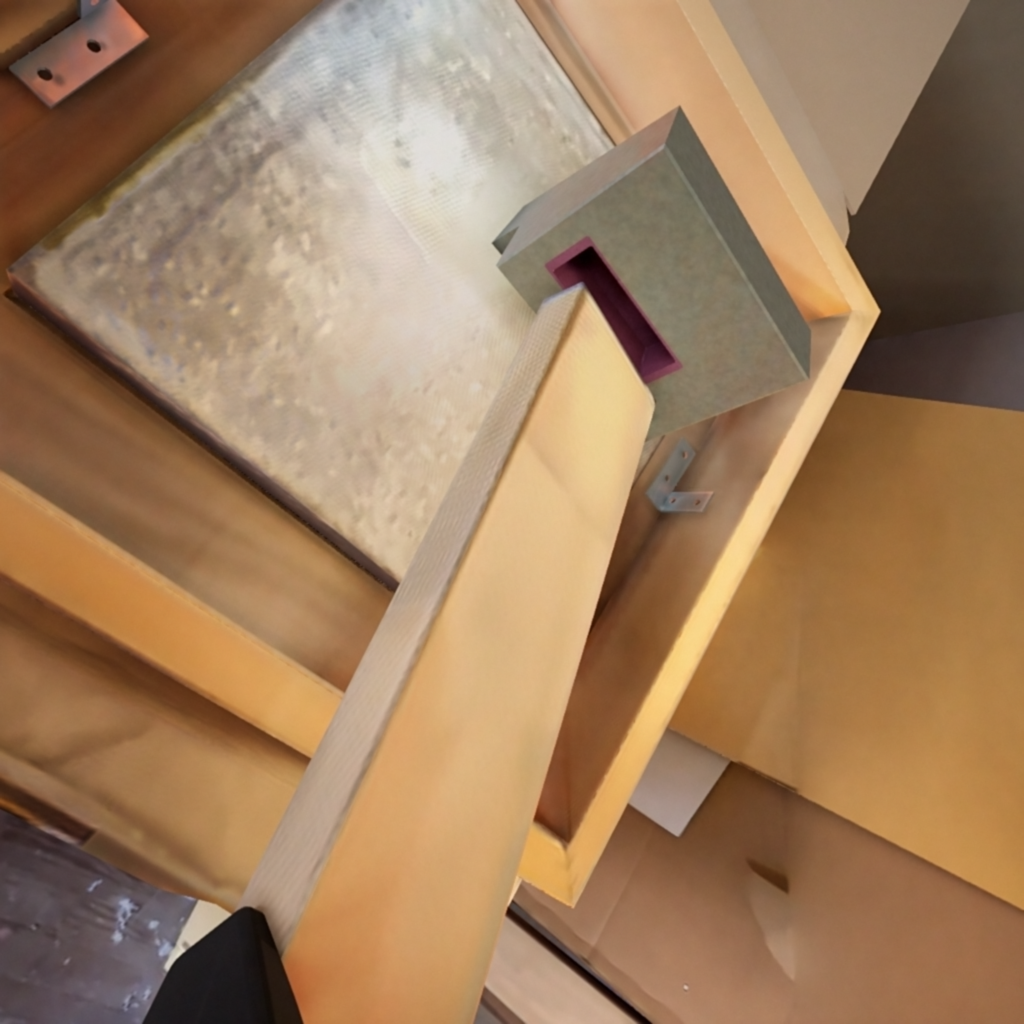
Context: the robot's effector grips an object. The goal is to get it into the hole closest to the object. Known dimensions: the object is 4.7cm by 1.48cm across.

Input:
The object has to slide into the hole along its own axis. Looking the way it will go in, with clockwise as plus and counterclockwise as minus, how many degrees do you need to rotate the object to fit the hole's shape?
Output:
-6.5°

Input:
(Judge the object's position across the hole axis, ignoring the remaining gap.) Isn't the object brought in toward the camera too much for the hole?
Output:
No
